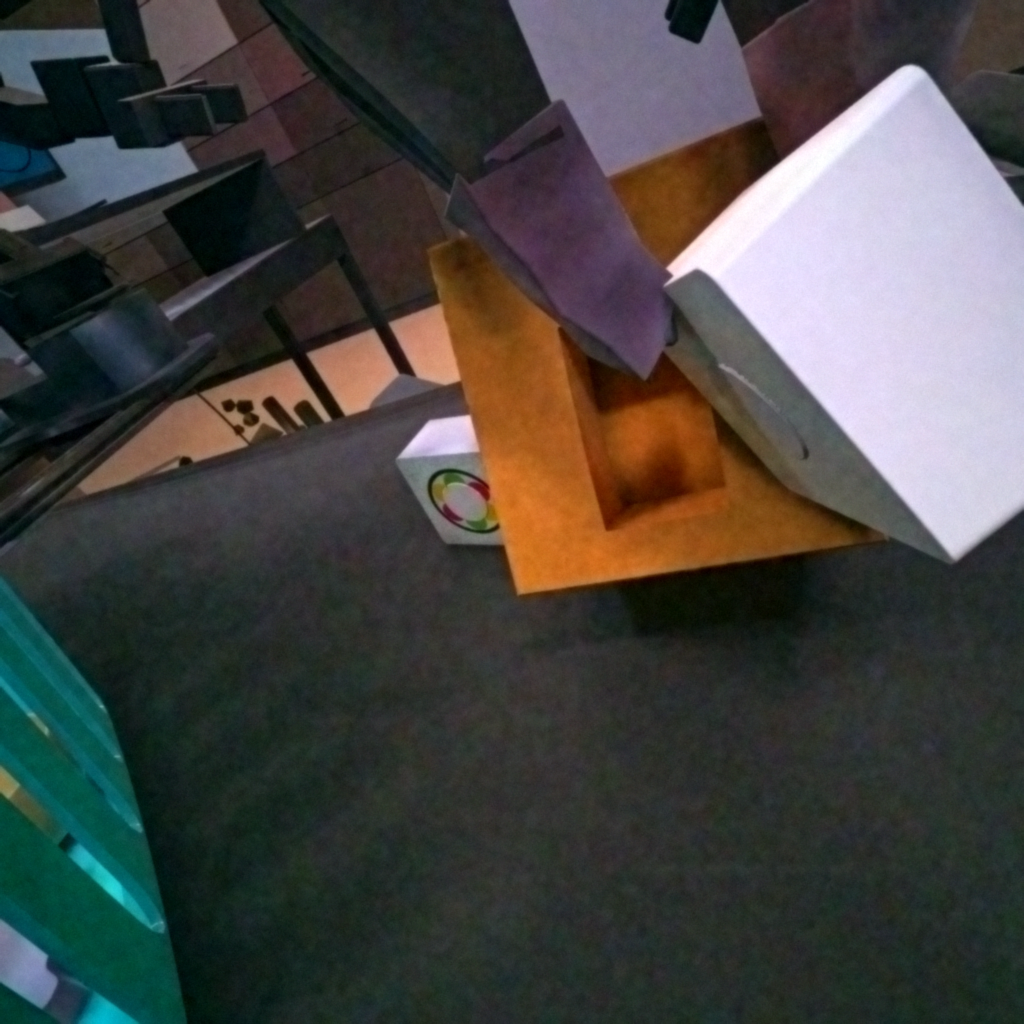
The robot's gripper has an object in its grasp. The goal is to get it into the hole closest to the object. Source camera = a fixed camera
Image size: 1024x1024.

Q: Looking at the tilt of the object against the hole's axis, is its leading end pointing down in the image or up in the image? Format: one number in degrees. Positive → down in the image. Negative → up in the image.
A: -1
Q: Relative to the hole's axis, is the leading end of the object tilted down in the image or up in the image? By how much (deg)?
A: 1 deg up
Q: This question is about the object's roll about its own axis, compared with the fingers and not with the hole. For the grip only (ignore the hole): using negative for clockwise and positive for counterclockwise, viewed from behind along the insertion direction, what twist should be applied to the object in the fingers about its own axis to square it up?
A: -18°
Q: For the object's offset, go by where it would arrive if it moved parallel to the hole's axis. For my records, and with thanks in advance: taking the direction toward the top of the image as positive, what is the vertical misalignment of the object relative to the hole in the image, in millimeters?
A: +10.8 mm
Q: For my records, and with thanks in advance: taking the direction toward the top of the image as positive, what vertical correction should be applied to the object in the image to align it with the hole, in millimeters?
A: -10.8 mm
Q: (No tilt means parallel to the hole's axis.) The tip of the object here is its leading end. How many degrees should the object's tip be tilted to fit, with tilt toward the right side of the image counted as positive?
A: 17°
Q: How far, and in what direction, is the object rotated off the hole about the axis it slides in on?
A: 29 degrees counterclockwise
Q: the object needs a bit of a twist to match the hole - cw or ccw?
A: cw
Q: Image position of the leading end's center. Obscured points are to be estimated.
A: (764, 349)
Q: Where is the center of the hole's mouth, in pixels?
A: (642, 417)
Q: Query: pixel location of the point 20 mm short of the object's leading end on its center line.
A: (834, 344)
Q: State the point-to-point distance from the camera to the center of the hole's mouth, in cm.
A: 10.6 cm
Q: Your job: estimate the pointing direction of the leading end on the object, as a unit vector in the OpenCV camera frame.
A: [0.02, -0.24, 0.97]
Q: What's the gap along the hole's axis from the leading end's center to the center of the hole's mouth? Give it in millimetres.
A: Unclear when looking along the axis: probably 0 to 11 mm. A look from the side would help.
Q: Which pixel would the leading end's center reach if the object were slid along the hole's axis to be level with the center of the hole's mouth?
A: (758, 352)
